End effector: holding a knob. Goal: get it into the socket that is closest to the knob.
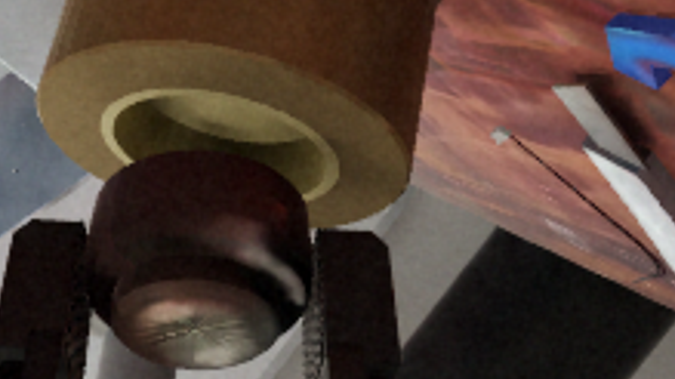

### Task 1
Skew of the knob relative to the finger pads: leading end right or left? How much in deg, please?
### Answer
0 degrees
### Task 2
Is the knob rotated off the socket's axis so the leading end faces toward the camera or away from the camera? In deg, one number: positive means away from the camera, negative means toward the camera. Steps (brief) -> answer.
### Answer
If it were straight, the knob would be seen about 69° from end-on
It's seen about 53° from end-on
Its back end leans 69 - 53 = 16° toward the camera, so its leading end points away from the camera
So: 16
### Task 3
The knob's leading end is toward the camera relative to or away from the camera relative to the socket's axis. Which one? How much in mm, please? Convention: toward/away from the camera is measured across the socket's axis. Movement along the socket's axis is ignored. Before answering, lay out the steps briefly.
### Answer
Leading end at (200, 220), socket at (218, 153)
Gap along the axis ≈ 12.5 mm
Pushed straight in, it lands at (219, 138)
Its miss has a component of 14.9 px toward the camera
Scale that way ≈ 3.15 px/mm
Offset = 14.9 / 3.15 = 4.7 mm
So: toward, 4.7 mm
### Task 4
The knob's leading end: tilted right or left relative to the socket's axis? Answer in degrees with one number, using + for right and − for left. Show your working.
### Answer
Leading end at (200, 220)
10 mm back along its center line: (197, 283)
If it were straight, that would be at (184, 290)
The difference has a component of 11.0 px right
At about 7.77 px/mm, that's 11.0 / 7.77 = 1.4 mm
Its back end leans asin(1.4 / 10) = 8° that way, so its leading end points left
So: -8
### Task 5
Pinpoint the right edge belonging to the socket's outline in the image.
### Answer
(324, 178)
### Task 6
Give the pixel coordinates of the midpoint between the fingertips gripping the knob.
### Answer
(198, 252)
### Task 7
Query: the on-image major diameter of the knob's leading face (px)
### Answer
215 px
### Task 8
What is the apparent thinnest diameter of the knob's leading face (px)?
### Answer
131 px
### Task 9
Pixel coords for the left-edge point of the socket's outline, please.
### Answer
(112, 128)
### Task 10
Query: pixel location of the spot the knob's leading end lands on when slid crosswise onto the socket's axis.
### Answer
(199, 233)
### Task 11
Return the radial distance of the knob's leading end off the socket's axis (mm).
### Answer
4.8 mm
